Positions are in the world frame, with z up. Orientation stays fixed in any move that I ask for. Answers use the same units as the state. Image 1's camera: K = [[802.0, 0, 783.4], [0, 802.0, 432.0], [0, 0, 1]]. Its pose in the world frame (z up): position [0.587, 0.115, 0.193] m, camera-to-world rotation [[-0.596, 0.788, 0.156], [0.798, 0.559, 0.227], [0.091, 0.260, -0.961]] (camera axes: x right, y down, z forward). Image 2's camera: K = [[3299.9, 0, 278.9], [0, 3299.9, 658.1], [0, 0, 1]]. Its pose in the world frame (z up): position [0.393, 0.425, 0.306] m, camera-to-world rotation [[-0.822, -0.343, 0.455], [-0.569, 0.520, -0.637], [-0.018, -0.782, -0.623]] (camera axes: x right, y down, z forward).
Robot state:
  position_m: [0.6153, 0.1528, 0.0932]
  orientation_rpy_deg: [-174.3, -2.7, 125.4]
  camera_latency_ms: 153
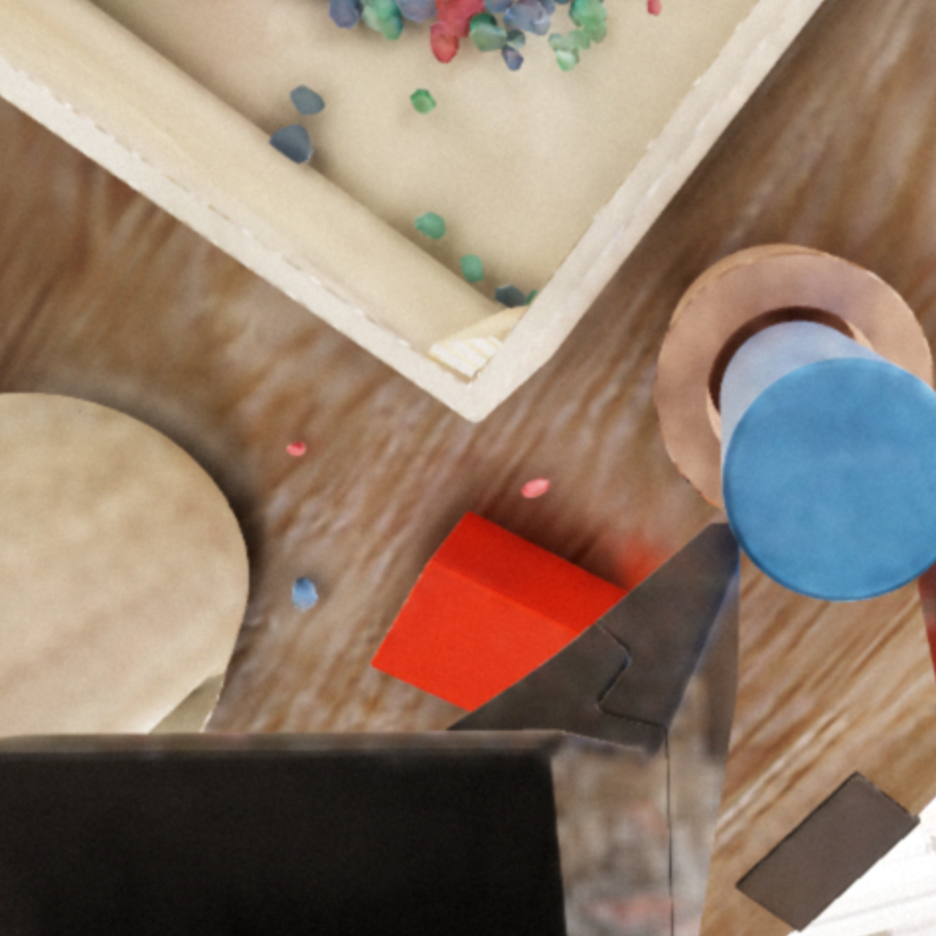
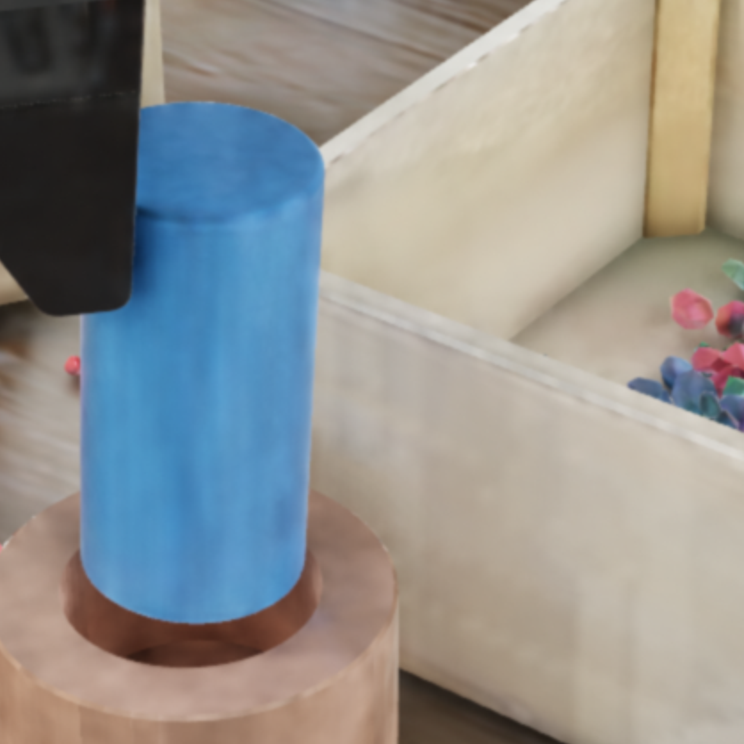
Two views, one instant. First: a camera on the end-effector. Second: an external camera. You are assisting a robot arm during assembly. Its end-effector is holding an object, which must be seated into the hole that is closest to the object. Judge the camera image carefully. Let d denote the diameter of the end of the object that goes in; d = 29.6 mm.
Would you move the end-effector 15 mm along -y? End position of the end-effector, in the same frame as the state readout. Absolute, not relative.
[0.6153, 0.1378, 0.0932]

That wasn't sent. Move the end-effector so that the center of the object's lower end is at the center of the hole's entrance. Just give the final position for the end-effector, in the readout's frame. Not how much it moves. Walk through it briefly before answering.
Now at [0.6153, 0.1528, 0.0932]
Move by [0.0002, 0.0004, -0.0044]
x: 0.6153 + 0.0002 = 0.6155
y: 0.1528 + 0.0004 = 0.1532
z: 0.0932 - 0.0044 = 0.0888
So: [0.6155, 0.1532, 0.0888]
